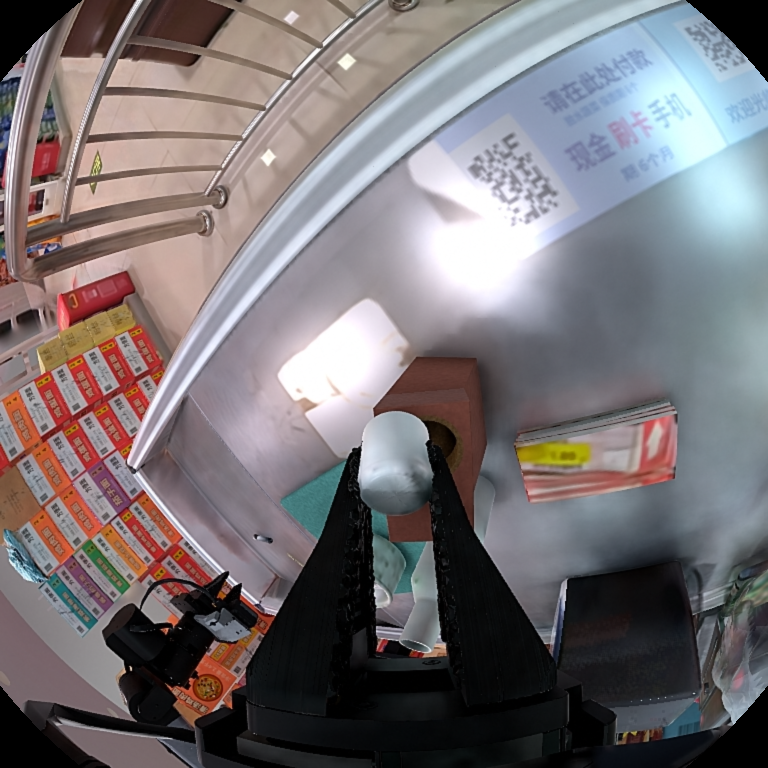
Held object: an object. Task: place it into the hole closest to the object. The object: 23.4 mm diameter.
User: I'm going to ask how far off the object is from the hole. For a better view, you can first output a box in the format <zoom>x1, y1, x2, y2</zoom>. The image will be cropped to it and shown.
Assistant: <zoom>290, 310, 510, 530</zoom>
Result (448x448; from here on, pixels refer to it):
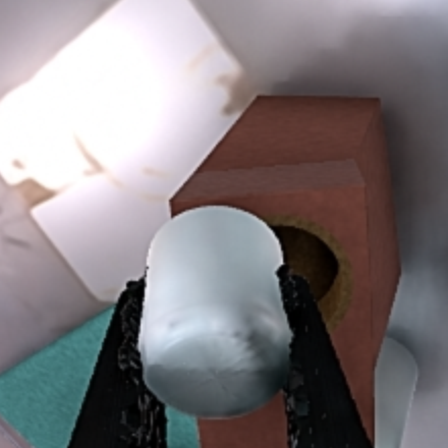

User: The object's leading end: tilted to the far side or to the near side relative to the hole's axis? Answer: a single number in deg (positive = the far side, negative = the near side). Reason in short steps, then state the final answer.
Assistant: Leading end at (215, 262)
20 mm back along its center line: (215, 342)
If it were straight, that would be at (198, 303)
The difference has a component of 37.4 px to the far side
At about 6.07 px/mm, that's 37.4 / 6.07 = 6.2 mm
Its rear end leans asin(6.2 / 20) = 18° that way, so its leading end points to the near side
Answer: -18

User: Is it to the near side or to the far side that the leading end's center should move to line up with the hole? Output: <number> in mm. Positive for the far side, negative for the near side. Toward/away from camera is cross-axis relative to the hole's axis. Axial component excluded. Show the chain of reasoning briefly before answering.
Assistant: Leading end at (215, 262), hole at (280, 285)
Gap along the axis ≈ 18.3 mm
Pushed straight in, it lands at (226, 234)
Its miss has a component of 37.7 px to the near side
Scale that way ≈ 4.71 px/mm
Offset = 37.7 / 4.71 = 8.0 mm
Answer: 8.0

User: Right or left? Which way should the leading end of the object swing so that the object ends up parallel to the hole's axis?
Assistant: right
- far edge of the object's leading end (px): (201, 311)
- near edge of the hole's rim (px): (294, 226)
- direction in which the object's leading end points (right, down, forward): [0.03, -0.47, 0.88]
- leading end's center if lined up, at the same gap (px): (276, 320)
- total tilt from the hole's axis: 21°
